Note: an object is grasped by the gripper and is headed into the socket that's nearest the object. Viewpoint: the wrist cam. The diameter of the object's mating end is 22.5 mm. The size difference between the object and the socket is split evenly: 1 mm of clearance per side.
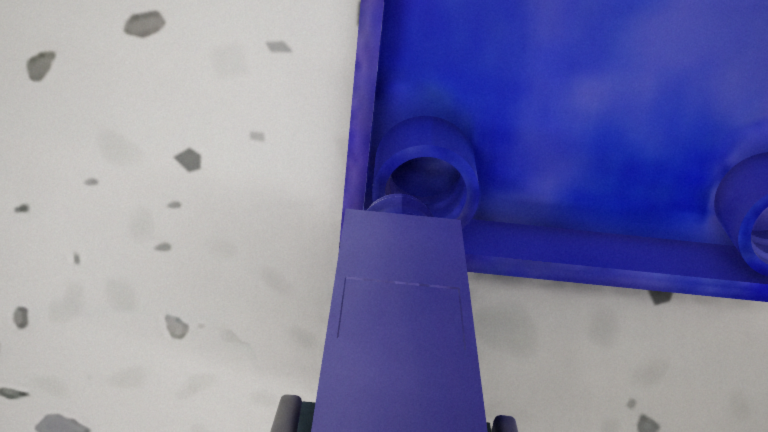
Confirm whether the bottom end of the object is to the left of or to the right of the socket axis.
left

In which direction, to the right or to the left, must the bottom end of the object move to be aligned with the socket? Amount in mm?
8.1 mm right

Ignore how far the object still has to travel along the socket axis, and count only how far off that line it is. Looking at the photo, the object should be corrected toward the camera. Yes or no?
Yes

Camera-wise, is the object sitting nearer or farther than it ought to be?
farther

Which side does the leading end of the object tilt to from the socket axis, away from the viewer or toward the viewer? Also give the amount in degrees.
2.2° away

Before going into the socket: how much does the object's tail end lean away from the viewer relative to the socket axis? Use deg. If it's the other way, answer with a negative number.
-2.2
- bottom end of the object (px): [398, 225]
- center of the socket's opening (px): [425, 194]
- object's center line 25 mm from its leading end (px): [397, 264]
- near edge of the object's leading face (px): [398, 192]
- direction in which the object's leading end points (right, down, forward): [0.02, -0.41, 0.91]
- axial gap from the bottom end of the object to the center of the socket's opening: 16.4 mm
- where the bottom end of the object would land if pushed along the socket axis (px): [399, 201]
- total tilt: 2.2°
